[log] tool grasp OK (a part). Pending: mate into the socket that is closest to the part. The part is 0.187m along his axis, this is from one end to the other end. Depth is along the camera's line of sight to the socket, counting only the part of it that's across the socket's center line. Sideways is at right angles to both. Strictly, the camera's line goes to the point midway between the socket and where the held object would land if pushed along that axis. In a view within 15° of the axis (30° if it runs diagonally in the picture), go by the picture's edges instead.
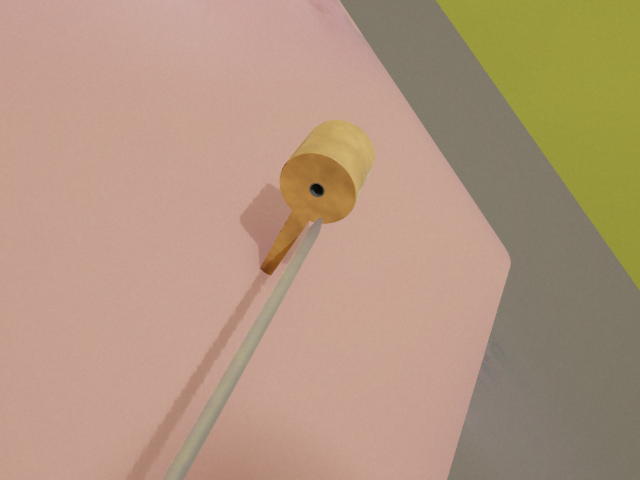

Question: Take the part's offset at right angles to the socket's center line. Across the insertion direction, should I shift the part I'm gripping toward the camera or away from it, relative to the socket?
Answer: I should shift it toward the camera.

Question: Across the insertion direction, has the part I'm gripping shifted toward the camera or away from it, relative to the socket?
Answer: It has shifted away from the camera.

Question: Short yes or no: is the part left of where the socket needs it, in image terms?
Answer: No

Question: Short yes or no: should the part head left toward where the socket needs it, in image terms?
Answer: Yes

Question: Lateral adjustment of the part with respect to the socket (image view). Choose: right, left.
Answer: Left
